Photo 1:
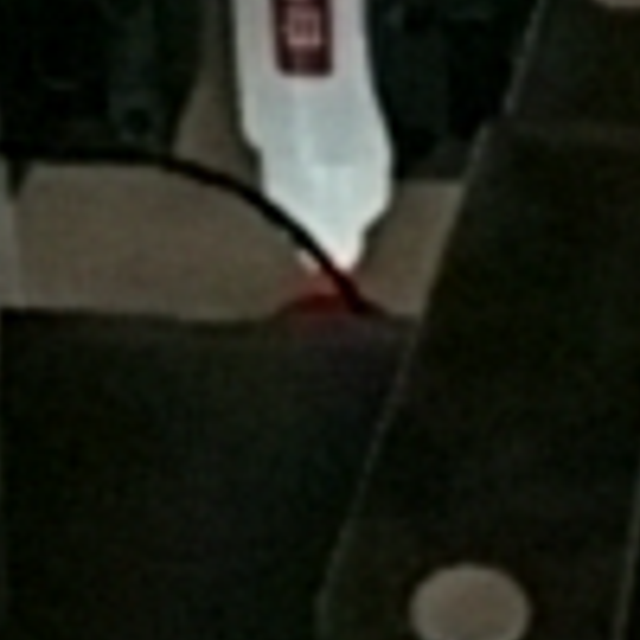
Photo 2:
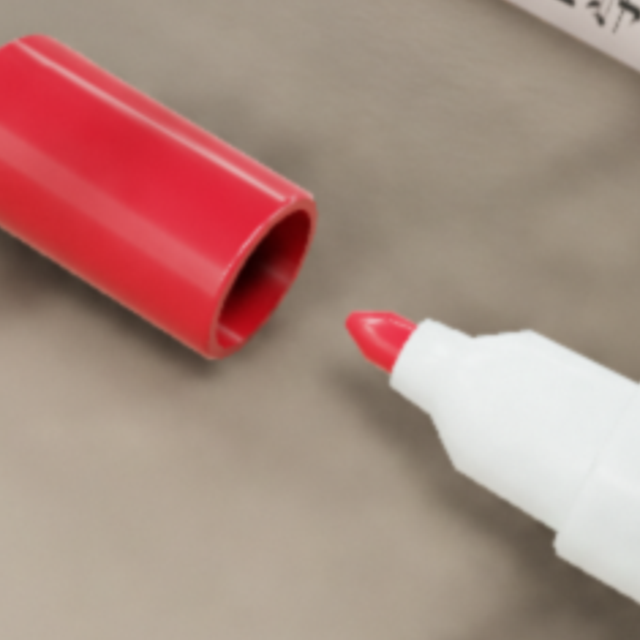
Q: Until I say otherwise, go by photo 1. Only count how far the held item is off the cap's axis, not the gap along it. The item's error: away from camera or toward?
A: Toward the camera.
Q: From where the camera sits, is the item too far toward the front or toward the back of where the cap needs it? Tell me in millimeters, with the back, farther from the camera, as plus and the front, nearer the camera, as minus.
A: -2.1 mm
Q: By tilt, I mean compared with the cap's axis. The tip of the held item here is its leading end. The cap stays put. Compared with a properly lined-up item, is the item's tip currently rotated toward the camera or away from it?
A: The tip is rotated 3.9° away from the camera.
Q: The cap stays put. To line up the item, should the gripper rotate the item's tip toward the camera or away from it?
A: Rotate the tip 3.9° toward the camera.
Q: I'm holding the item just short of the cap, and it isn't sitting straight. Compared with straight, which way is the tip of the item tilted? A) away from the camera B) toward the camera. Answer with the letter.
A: A
